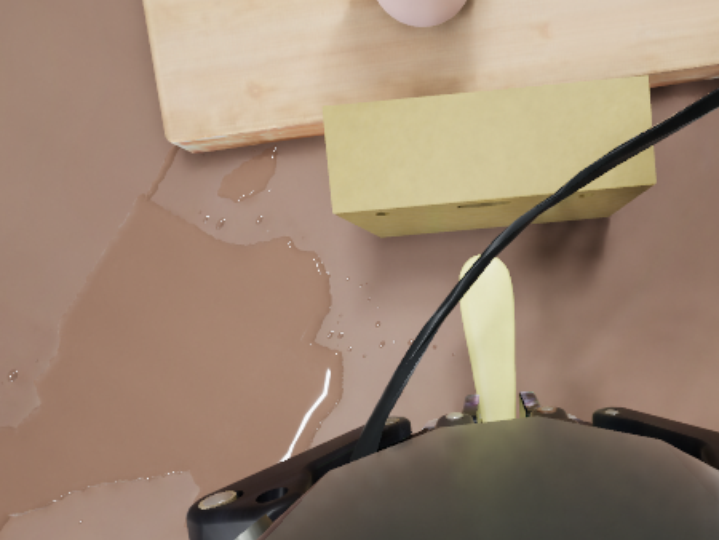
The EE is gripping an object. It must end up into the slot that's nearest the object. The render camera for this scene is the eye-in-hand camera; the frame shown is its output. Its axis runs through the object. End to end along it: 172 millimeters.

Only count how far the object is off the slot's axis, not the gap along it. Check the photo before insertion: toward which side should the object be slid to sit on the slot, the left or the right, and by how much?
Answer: The right, 3 mm

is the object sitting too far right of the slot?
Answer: no

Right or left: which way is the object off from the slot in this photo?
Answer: It's off to the left.
